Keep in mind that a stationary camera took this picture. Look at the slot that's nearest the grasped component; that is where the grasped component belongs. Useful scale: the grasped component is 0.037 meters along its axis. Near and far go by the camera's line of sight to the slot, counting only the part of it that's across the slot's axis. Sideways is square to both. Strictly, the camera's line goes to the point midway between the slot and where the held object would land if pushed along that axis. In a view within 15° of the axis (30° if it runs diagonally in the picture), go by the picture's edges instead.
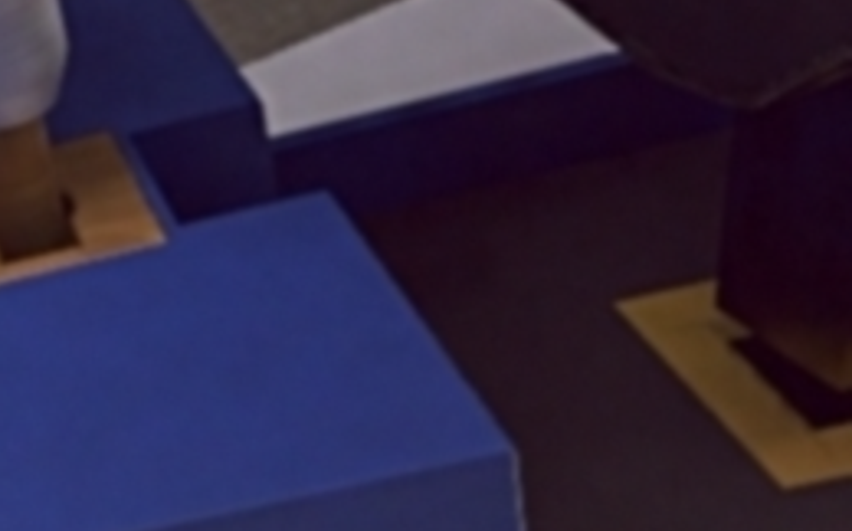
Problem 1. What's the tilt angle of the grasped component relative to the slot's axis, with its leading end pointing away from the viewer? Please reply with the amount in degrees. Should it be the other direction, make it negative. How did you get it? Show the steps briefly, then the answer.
Leading end at x=797, y=336
20 mm back along its center line: x=817, y=143
If it were straight, that would be at x=793, y=120
The difference has a component of 20.1 px toward the viewer
At about 7.08 px/mm, that's 20.1 / 7.08 = 2.8 mm
Its rear end leans asin(2.8 / 20) = 8° that way, so its leading end points away from the viewer
=> 8
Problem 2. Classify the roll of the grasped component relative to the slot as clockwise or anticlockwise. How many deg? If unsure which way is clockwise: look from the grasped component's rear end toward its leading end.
anticlockwise, 18°
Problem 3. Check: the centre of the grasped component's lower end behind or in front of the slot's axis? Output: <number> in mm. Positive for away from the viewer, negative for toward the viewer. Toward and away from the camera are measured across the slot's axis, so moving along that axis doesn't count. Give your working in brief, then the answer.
Leading end at x=797, y=336, slot at x=805, y=361
Gap along the axis ≈ 4.9 mm
Pushed straight in, it lands at x=798, y=385
Its miss has a component of 24.0 px toward the viewer
Scale that way ≈ 7.68 px/mm
Offset = 24.0 / 7.68 = 3.1 mm
=> -3.1
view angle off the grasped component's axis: 45°
